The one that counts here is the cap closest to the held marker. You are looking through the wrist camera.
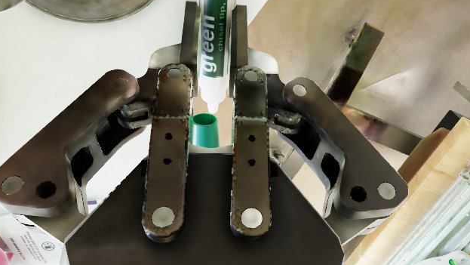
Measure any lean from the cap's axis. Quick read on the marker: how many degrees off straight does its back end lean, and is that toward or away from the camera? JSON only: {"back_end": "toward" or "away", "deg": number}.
{"back_end": "toward", "deg": 13}
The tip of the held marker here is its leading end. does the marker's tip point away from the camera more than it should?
yes
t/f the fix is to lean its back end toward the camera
false
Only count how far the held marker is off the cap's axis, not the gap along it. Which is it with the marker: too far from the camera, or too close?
Too close to the camera, 2.1 mm.
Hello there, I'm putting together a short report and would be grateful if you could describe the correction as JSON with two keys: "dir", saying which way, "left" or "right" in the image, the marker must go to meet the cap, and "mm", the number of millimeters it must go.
{"dir": "left", "mm": 4.6}
